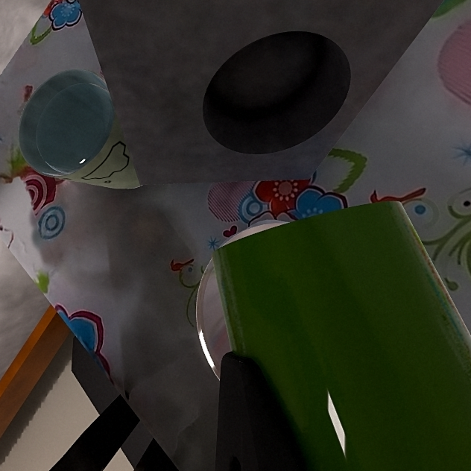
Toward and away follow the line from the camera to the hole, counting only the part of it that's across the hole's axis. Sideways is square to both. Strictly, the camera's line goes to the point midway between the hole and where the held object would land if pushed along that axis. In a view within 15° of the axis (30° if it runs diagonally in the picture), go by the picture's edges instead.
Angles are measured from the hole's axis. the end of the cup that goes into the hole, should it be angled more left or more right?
right

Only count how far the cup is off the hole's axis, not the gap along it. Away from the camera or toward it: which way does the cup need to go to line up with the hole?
toward

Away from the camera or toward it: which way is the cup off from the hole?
away

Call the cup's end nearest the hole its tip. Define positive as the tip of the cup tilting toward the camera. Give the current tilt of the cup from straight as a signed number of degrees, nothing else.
10.9

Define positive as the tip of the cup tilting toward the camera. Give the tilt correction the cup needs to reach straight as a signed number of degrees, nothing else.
-10.9

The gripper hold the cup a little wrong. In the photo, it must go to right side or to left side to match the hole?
Right side

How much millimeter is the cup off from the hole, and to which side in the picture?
4 mm to the left

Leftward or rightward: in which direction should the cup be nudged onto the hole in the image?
Rightward
